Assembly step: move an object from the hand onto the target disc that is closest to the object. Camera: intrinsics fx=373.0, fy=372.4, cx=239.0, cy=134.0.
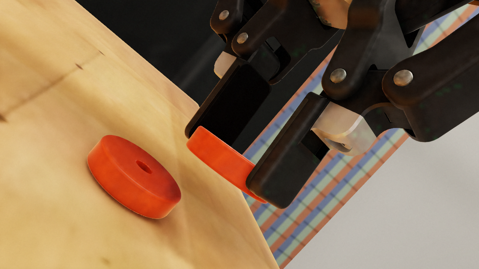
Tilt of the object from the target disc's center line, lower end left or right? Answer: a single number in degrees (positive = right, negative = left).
+5
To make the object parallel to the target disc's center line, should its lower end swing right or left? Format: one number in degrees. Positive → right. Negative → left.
-5
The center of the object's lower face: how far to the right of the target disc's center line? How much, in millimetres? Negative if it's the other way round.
+24
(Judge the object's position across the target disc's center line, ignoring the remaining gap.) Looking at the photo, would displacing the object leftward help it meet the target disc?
Yes
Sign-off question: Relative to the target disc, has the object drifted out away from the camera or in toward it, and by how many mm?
In toward the camera, 2 mm
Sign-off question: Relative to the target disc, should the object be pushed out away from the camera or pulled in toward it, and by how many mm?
Out away from the camera, 2 mm
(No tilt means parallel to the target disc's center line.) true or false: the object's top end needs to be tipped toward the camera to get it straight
true
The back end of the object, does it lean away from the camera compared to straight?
Yes
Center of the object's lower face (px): [225, 174]
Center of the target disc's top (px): [144, 166]
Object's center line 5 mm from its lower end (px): [233, 163]
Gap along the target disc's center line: 19 mm
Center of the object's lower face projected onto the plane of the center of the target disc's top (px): [192, 210]
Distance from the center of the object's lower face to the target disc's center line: 25 mm
